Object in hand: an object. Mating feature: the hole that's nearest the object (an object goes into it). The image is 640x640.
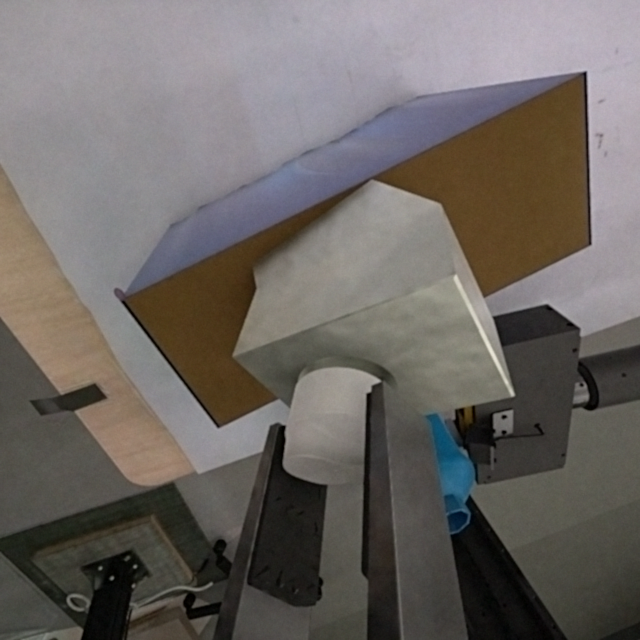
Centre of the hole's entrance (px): (347, 388)
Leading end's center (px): (342, 398)
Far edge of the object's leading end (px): (340, 423)
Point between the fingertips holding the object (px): (346, 426)
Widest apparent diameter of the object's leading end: 97 px
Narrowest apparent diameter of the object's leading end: 56 px
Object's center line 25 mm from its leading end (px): (335, 472)
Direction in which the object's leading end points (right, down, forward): [0.12, -0.69, 0.71]
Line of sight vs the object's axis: 55.4°
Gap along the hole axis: 7.6 mm
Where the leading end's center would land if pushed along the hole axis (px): (344, 379)
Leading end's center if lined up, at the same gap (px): (345, 407)
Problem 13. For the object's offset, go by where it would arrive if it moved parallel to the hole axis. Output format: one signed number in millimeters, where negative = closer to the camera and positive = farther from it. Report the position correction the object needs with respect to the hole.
5.1
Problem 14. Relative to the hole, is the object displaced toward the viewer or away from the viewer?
Toward the viewer
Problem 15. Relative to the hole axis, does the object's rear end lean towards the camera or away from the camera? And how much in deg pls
Towards, 0.7°
